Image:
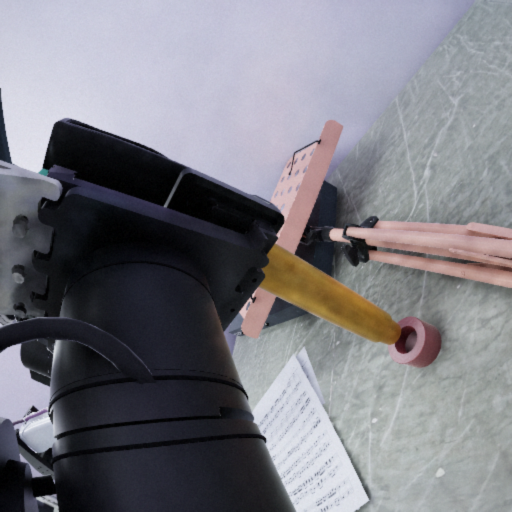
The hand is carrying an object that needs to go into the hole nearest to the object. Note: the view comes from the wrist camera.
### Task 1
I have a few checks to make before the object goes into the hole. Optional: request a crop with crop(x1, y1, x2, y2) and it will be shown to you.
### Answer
crop(320, 280, 430, 390)
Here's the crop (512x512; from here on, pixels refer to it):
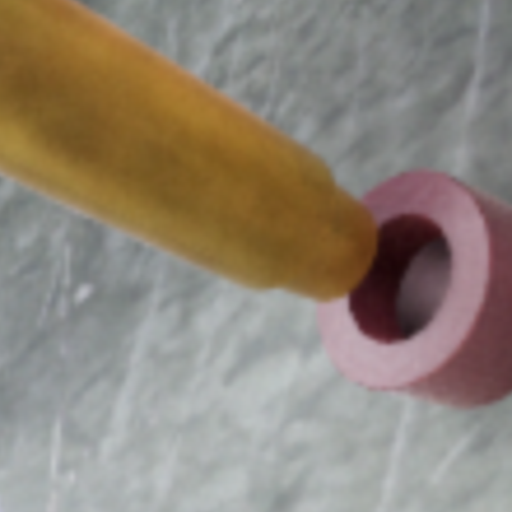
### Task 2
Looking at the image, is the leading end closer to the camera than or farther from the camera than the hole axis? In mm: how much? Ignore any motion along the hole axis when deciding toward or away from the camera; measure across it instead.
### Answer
farther, 10 mm
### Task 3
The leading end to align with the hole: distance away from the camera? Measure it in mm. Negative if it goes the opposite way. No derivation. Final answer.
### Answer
-10
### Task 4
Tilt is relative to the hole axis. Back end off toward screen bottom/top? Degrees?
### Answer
Toward screen top, 5.8°
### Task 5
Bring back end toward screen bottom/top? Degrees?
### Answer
Toward screen bottom, 5.8°
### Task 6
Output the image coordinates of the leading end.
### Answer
(335, 251)
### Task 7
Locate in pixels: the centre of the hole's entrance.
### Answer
(398, 278)
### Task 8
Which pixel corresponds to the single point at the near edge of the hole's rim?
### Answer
(446, 294)
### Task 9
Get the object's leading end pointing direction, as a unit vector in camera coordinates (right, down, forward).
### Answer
[0.85, 0.47, 0.23]
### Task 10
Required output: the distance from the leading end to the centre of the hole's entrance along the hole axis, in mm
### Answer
11 mm
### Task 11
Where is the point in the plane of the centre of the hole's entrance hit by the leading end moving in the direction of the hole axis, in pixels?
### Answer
(366, 262)
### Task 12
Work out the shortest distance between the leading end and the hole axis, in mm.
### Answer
11 mm
